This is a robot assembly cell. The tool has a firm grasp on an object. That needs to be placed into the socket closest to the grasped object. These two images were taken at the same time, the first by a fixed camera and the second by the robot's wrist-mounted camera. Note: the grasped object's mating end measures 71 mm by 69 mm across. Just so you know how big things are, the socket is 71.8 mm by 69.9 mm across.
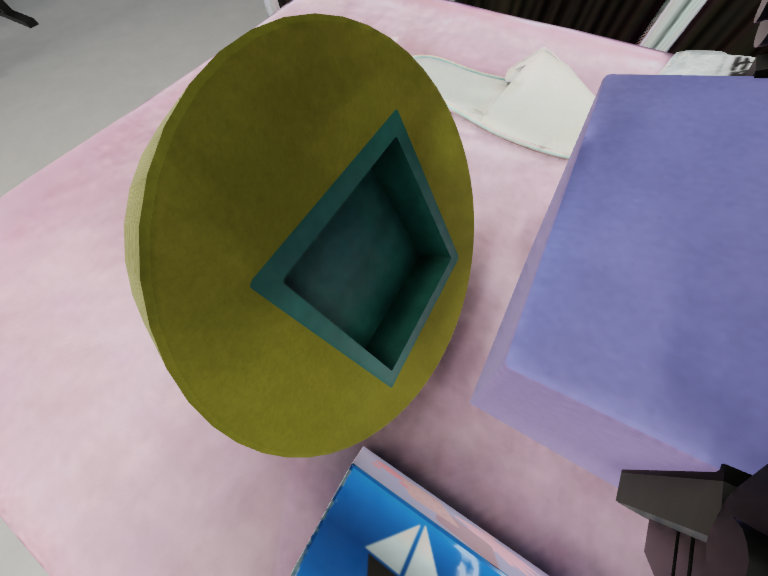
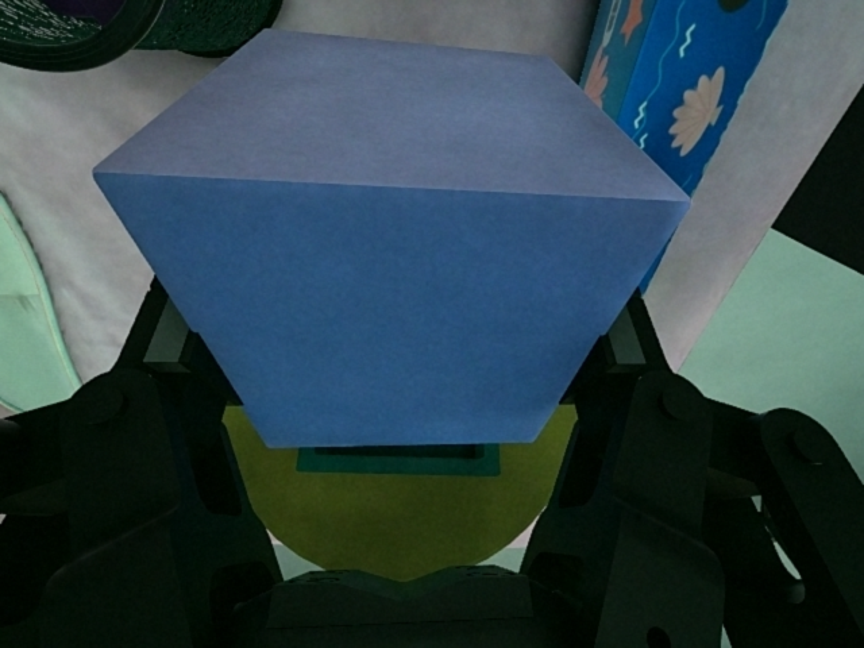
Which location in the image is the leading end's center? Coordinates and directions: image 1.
[517, 281]
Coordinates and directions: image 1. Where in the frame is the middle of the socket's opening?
[394, 266]
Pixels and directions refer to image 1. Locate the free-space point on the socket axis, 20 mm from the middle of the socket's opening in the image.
[434, 272]
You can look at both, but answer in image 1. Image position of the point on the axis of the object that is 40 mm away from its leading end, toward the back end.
[704, 336]
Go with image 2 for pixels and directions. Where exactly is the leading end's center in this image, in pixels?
[404, 340]
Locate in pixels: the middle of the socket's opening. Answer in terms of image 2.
[404, 371]
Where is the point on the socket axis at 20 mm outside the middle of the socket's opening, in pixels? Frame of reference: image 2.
[403, 357]
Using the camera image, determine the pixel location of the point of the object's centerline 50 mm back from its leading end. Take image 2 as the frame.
[400, 196]
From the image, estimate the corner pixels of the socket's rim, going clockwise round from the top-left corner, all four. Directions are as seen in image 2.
[335, 296], [479, 303], [484, 458], [313, 454]
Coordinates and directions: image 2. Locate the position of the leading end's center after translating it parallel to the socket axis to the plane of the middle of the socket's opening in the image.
[406, 379]
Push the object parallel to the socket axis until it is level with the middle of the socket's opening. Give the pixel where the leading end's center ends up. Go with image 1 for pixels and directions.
[389, 262]
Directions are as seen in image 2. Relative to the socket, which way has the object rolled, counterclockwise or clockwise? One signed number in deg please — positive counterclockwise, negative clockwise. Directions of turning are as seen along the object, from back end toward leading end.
3
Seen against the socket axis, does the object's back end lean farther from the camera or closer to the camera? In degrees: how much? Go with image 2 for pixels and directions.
farther, 18 degrees
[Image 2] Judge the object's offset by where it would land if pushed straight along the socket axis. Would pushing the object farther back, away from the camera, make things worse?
No
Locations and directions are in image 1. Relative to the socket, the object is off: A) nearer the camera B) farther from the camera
A
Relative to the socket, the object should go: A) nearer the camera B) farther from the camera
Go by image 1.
B
